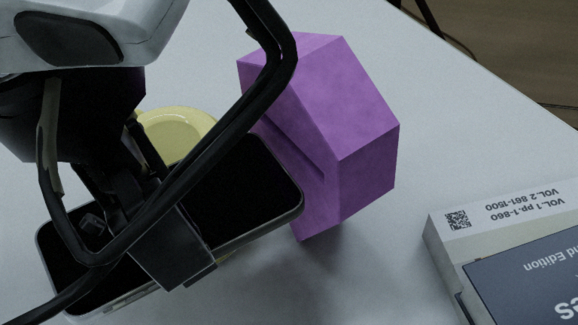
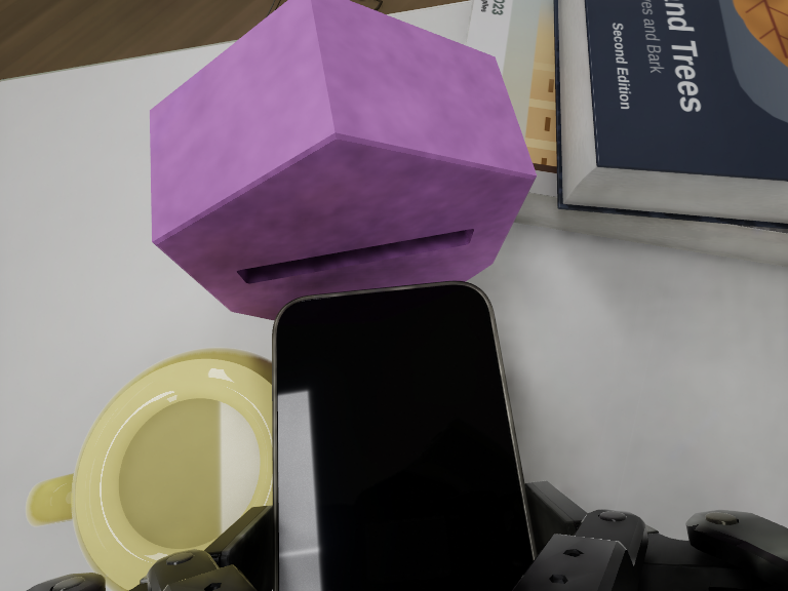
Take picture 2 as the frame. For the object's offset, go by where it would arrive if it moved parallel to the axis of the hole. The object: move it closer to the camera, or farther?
Closer

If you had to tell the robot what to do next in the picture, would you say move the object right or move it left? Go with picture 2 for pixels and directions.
I'd say move it left.

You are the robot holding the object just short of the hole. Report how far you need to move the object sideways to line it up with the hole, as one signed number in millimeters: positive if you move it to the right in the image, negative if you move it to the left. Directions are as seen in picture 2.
-5.0 mm

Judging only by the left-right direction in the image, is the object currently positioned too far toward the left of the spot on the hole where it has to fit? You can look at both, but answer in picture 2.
No

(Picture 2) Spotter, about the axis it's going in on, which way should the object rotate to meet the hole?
Clockwise

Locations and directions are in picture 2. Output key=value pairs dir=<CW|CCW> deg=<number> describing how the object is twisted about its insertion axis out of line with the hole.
dir=CCW deg=2

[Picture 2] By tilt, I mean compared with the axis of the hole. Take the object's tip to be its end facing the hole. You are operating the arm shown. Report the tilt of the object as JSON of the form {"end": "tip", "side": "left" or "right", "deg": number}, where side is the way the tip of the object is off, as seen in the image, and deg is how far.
{"end": "tip", "side": "right", "deg": 6}

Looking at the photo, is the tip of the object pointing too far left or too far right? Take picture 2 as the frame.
It's pointing too far right.
